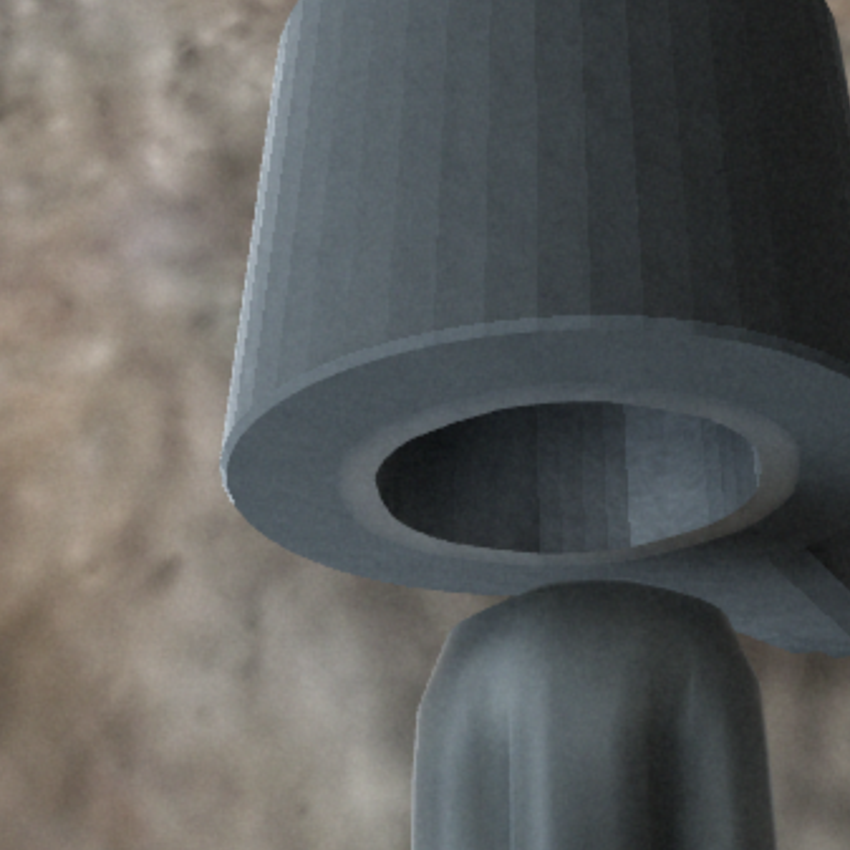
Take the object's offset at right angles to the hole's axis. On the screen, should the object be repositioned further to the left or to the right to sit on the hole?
It should be repositioned further to the left.
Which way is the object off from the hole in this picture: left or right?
right
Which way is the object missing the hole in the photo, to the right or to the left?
It's missing it to the right.
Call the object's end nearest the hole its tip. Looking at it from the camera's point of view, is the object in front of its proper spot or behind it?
behind
